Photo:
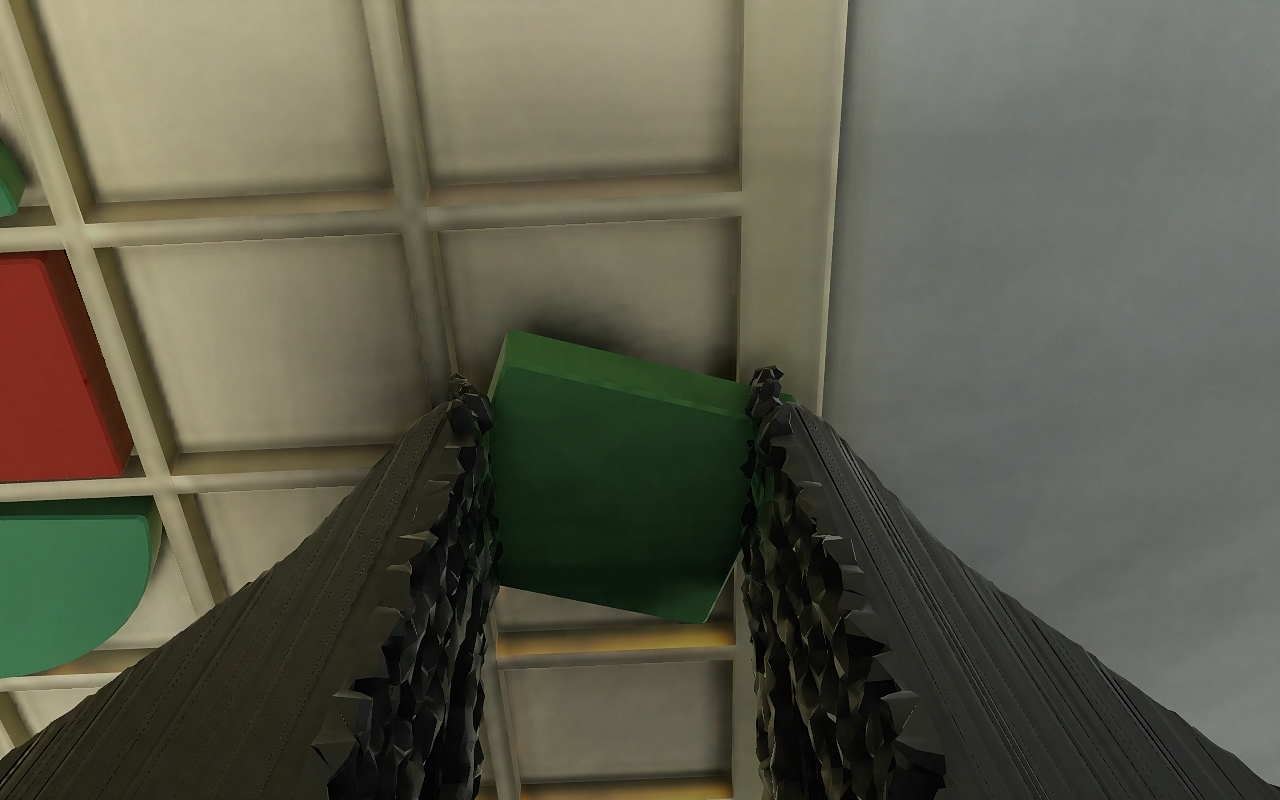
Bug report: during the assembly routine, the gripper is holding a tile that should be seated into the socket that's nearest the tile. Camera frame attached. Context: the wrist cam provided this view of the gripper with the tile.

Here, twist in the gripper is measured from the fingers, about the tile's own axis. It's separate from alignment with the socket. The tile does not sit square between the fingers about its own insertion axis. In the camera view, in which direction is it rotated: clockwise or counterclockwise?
Clockwise
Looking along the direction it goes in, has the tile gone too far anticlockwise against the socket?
No
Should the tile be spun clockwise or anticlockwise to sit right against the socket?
anticlockwise
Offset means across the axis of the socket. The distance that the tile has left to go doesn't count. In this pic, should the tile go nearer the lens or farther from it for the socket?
Nearer
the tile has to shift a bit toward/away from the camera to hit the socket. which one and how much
toward, 6.1 mm
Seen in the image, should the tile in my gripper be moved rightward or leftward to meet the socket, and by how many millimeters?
Leftward, 1.8 mm
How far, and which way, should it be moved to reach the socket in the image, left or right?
1.8 mm left
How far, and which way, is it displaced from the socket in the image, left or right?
1.8 mm right
